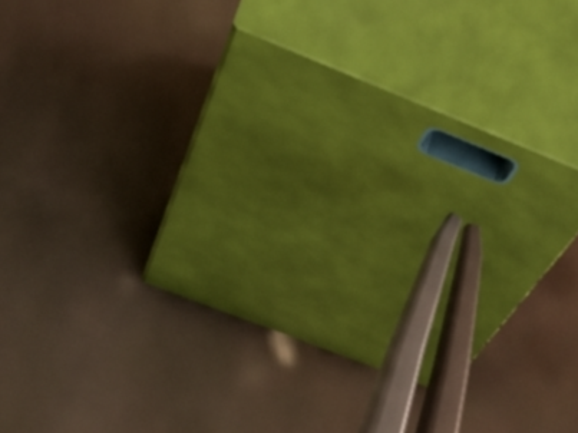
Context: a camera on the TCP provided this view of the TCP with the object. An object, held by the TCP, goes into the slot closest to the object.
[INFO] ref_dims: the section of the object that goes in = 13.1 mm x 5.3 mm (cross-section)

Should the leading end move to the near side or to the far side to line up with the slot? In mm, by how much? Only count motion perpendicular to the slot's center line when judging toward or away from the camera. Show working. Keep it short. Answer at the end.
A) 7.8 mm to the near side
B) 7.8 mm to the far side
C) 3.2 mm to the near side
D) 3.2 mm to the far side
Leading end at [463, 222], slot at [467, 156]
Gap along the axis ≈ 6.3 mm
Pushed straight in, it lands at [471, 189]
Its miss has a component of 31.1 px to the far side
Scale that way ≈ 3.98 px/mm
Offset = 31.1 / 3.98 = 7.8 mm
=> A
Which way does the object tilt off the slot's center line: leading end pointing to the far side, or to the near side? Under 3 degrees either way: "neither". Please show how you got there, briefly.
Leading end at [463, 222]
30 mm back along its center line: [421, 390]
If it were straight, that would be at [421, 388]
The difference has a component of 2.7 px to the far side
At about 3.32 px/mm, that's 2.7 / 3.32 = 0.8 mm
Its rear end leans asin(0.8 / 30) = 2° that way, so its leading end points to the near side
=> neither
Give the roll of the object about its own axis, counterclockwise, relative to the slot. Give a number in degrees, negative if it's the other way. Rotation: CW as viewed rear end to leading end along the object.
-9
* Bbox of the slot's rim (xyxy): [418, 127, 517, 184]
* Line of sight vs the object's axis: 56 degrees
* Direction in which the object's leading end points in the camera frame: [0.20, -0.89, 0.42]
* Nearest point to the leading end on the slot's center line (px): [459, 189]
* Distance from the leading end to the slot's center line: 8.0 mm
